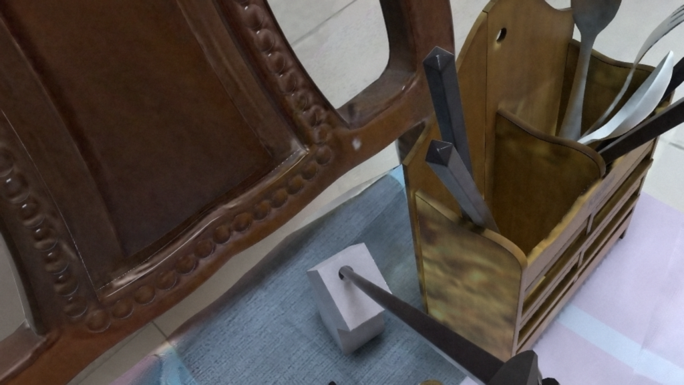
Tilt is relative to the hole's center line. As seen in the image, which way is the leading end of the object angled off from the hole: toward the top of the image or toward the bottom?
top
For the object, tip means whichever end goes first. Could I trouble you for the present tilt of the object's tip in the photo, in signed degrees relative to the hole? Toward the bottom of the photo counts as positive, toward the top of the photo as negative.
-8°
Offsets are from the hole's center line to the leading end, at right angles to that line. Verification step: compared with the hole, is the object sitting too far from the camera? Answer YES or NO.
NO
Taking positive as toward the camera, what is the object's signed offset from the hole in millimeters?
+1.8 mm
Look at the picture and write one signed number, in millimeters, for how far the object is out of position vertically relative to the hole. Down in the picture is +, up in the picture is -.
-2.0 mm
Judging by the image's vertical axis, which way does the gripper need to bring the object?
Down
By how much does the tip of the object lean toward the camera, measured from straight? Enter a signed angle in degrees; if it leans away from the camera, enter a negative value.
-6°
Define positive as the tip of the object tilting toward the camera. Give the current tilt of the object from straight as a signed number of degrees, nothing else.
-6
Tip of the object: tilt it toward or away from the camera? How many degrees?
Toward, 6°
